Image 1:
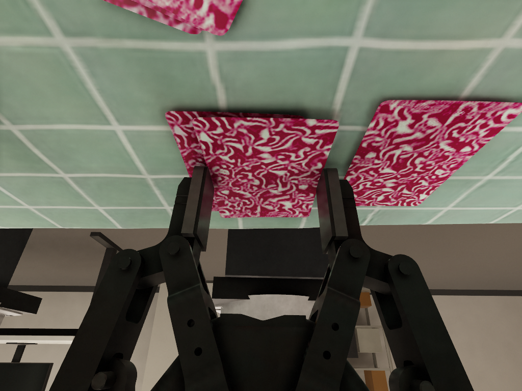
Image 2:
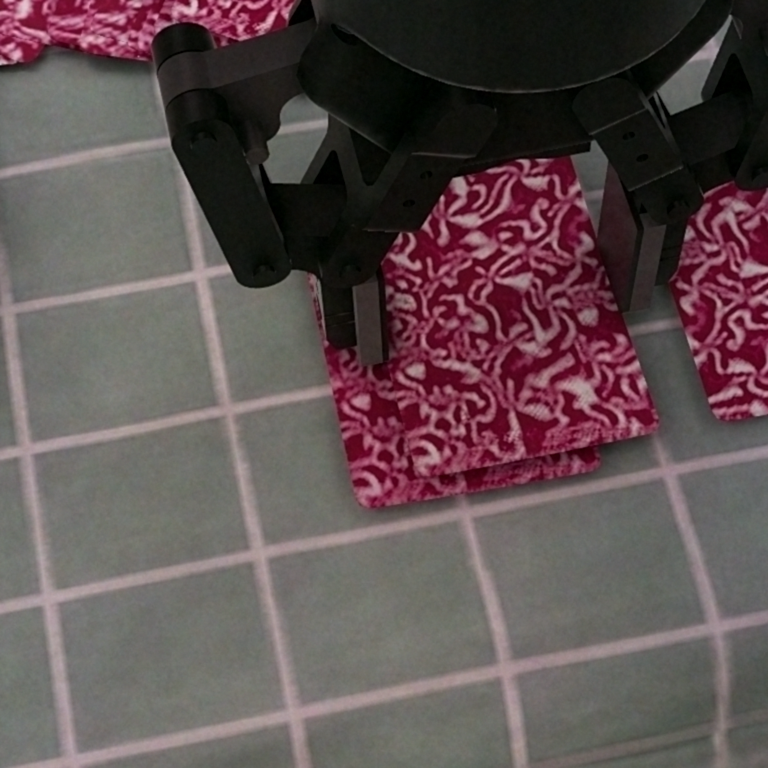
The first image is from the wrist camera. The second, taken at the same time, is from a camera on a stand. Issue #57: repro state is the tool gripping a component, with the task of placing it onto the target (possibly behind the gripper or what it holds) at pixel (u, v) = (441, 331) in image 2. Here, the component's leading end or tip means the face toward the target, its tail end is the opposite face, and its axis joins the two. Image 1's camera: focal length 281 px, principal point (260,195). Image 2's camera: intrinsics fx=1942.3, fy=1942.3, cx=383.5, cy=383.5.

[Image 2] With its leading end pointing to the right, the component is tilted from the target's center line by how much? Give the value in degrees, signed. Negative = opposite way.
0.6
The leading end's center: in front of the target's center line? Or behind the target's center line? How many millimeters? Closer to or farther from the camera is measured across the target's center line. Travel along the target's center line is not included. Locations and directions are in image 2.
6.5 mm behind
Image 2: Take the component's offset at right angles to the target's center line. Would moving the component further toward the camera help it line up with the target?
Yes
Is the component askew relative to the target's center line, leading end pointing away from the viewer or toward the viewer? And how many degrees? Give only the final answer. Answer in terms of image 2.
0.1° toward
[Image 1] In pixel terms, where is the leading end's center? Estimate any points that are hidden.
(265,176)
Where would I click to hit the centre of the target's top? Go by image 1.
(240,172)
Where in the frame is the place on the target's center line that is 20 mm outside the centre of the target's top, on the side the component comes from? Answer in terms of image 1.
(238,205)
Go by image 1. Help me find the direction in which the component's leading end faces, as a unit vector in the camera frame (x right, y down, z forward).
[0.02, -0.87, 0.50]
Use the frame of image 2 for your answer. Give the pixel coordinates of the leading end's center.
(493,301)
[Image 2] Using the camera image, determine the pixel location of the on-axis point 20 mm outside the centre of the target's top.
(444,286)
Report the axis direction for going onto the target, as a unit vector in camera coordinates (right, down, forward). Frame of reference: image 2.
[0.00, 0.49, 0.87]
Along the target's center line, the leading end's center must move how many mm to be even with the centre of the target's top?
4.4 mm
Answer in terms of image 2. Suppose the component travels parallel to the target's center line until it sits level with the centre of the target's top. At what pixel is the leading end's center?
(492,311)
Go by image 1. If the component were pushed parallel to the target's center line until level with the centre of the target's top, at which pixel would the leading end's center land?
(265,169)
